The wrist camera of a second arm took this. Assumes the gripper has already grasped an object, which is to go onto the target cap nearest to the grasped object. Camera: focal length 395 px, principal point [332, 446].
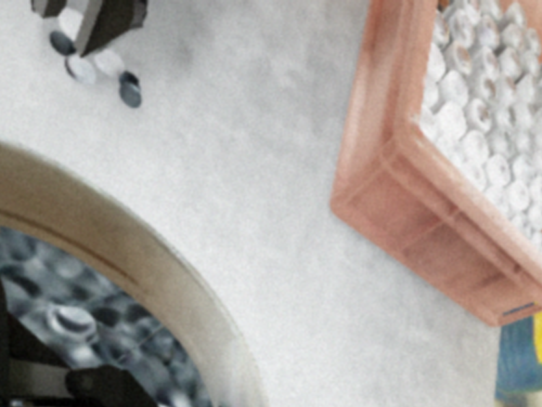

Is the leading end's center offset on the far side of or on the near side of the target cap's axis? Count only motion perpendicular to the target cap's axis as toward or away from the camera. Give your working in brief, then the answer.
Leading end at [75, 27], target cap at [80, 68]
Gap along the axis ≈ 22.8 mm
Pushed straight on, it lands at [74, 57]
Its miss has a component of 7.4 px to the far side
Scale that way ≈ 1.26 px/mm
Offset = 7.4 / 1.26 = 5.9 mm
Answer: far side

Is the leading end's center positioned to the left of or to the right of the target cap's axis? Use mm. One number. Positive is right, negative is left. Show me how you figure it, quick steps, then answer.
Leading end at [75, 27], target cap at [80, 68]
Gap along the axis ≈ 22.8 mm
Pushed straight on, it lands at [74, 57]
Its miss has a component of 7.7 px left
Scale that way ≈ 1.84 px/mm
Offset = 7.7 / 1.84 = 4.2 mm
Answer: -4.2

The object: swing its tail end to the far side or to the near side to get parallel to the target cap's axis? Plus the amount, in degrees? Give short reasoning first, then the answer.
If it were straight, the object would be seen about 46° from end-on
It's seen about 40° from end-on
Its tail end leans 46 - 40 = 6° to the near side, so its leading end points to the far side
Answer: far side, 6°

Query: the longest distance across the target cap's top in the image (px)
37 px

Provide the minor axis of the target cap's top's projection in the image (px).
21 px

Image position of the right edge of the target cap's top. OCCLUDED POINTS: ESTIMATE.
[96, 75]

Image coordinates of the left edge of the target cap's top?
[64, 59]

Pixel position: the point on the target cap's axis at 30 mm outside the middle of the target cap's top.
[83, 29]

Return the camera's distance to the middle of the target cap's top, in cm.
43.8 cm

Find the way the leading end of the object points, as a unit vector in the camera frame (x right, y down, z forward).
[-0.56, -0.02, 0.83]

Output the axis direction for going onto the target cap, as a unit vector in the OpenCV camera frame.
[-0.58, 0.08, 0.81]
